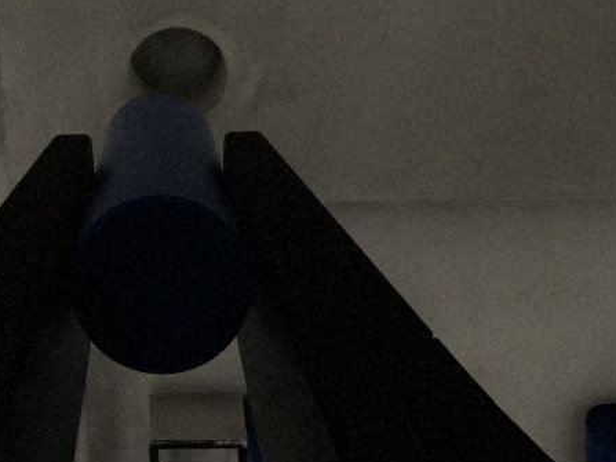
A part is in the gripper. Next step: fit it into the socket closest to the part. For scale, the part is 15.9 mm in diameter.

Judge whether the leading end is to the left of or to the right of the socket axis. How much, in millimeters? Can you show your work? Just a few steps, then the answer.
Leading end at [159, 147], socket at [177, 75]
Gap along the axis ≈ 25.3 mm
Pushed straight in, it lands at [158, 84]
Its miss has a component of 19.1 px left
Scale that way ≈ 5.79 px/mm
Offset = 19.1 / 5.79 = 3.3 mm
=> left, 3.3 mm
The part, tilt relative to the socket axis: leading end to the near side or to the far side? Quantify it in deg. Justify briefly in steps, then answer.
If it were straight, the part would be seen about 25° from end-on
It's seen about 14° from end-on
Its rear end leans 25 - 14 = 11° to the near side, so its leading end points to the far side
=> far side, 11°
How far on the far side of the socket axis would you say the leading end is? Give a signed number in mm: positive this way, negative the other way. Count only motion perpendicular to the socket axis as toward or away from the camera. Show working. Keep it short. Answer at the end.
Leading end at [159, 147], socket at [177, 75]
Gap along the axis ≈ 25.3 mm
Pushed straight in, it lands at [158, 84]
Its miss has a component of 8.3 px to the far side
Scale that way ≈ 5.49 px/mm
Offset = 8.3 / 5.49 = 1.5 mm
=> 1.5
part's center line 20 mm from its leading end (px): [159, 188]
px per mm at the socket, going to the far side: 5.5
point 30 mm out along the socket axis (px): [182, 150]
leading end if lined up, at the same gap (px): [181, 136]
